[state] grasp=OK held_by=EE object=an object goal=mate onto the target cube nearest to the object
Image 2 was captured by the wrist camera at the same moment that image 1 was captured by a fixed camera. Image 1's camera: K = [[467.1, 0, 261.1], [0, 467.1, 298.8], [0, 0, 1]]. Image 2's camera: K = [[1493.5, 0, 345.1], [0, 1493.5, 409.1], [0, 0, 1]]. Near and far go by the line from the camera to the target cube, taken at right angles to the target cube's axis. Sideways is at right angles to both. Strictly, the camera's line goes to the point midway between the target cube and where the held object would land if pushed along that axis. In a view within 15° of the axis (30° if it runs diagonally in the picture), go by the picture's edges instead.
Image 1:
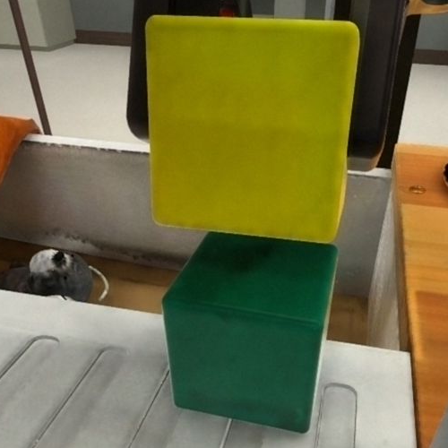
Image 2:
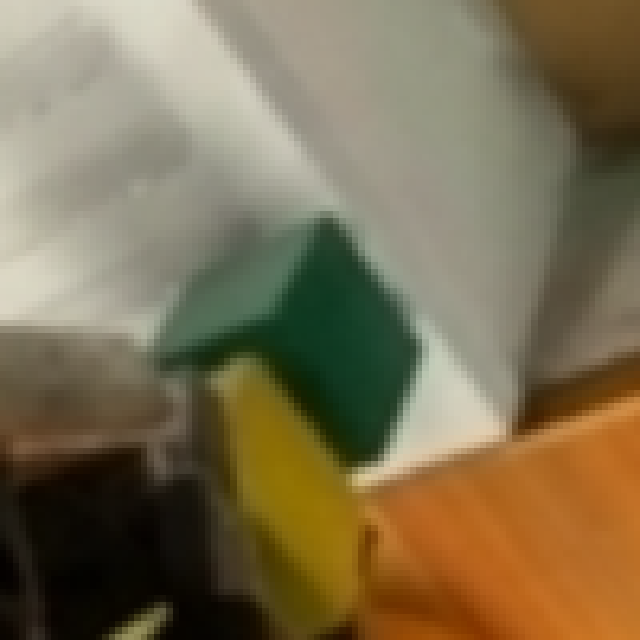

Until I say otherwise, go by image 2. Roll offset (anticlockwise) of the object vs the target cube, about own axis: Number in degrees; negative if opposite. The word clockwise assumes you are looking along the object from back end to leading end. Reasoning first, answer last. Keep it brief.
Across its leading end, its midline runs from [167, 395] to [286, 542]
Matched to the target cube, that would run from [169, 395] to [284, 543]
So it's rolled about 1° anticlockwise
Answer: 1

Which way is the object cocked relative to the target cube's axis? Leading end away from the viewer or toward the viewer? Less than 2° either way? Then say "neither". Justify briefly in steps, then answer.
If it were straight, the object would be seen about 48° from end-on
It's seen about 35° from end-on
Its back end leans 48 - 35 = 13° toward the viewer, so its leading end points away from the viewer
Answer: Away

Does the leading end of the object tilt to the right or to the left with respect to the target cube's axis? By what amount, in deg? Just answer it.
Left, 7°

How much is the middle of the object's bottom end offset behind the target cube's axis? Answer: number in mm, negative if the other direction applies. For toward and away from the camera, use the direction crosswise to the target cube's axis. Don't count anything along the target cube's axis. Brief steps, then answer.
Image 2: leading end at [228, 471], target cube at [253, 423]
Image 1: leading end at [258, 217], target cube at [258, 267]
Let g be the gap along the axis, d the offset away from image 2's camera, and s the offset to the right in image 2
s ≈ -0.1 mm
In image 2 it looks 7.7 mm out along the axis: 0.72 g + 0.7 d = 7.7
In image 1 it looks 9.0 mm out along the axis: 0.84 g - 0.51 d + 0.19 s = 9.0
Solving: g = 10.7 mm, d = 0.0 mm
Answer: 0.0

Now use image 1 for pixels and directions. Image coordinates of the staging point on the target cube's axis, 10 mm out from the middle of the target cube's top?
[259, 221]

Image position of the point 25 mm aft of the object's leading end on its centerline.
[267, 64]

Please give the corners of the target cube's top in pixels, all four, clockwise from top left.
[210, 223], [341, 241], [323, 326], [157, 298]

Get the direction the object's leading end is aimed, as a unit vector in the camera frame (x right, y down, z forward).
[-0.06, 0.93, 0.37]

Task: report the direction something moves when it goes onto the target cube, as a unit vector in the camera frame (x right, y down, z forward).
[-0.03, 0.80, 0.60]

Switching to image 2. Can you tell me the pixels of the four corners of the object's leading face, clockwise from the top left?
[84, 442], [254, 347], [371, 500], [205, 583]

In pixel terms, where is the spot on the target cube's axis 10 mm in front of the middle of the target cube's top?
[230, 468]

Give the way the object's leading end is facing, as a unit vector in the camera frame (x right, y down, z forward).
[0.08, -0.52, 0.85]

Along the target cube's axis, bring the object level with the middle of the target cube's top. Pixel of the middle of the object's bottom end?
[253, 423]

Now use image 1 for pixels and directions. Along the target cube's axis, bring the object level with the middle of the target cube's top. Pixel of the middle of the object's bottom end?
[257, 267]

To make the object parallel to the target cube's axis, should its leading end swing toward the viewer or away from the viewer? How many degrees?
Away, 15°

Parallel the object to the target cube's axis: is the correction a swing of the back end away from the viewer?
No

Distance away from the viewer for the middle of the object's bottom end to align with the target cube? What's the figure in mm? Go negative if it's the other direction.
0.0

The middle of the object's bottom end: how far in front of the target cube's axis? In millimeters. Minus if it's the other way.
0.0
